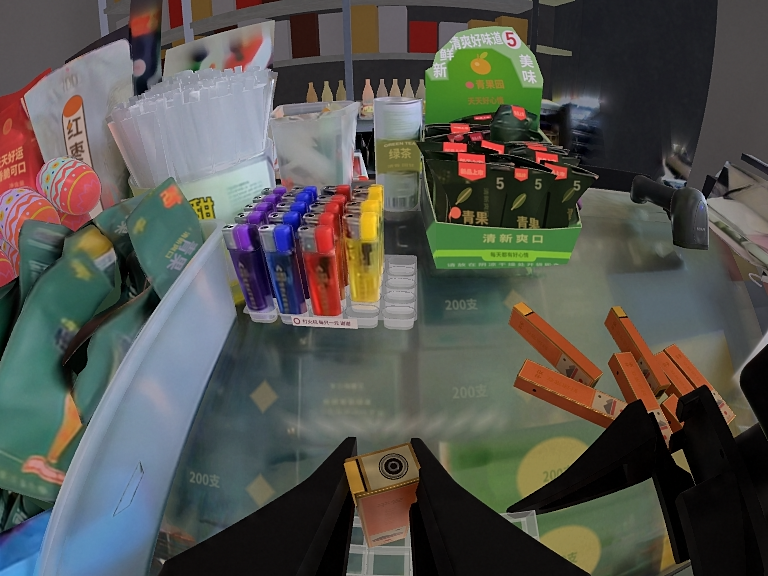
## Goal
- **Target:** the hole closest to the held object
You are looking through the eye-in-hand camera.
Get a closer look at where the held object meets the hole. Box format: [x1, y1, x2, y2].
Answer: [350, 460, 460, 570]
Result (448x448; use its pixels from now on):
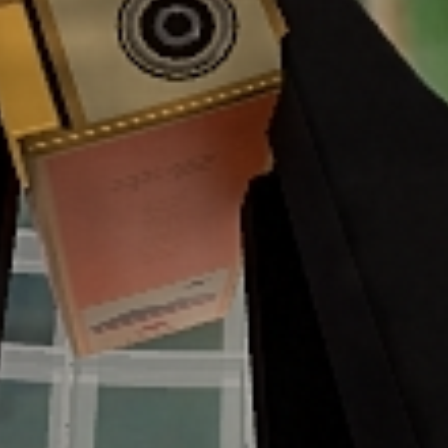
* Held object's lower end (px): (137, 293)
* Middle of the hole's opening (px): (161, 296)
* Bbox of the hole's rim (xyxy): [75, 241, 246, 351]
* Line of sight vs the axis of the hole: 12°
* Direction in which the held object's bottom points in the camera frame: [0.00, 0.78, 0.63]
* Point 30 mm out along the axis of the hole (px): (160, 229)
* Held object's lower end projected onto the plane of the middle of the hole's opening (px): (137, 294)
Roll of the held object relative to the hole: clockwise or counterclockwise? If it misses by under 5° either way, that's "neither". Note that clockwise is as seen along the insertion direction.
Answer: Counterclockwise
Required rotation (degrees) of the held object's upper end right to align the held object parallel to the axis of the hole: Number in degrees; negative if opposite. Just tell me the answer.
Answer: -1
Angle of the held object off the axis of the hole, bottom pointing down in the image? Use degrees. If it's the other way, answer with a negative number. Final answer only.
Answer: -1
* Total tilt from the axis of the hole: 2°
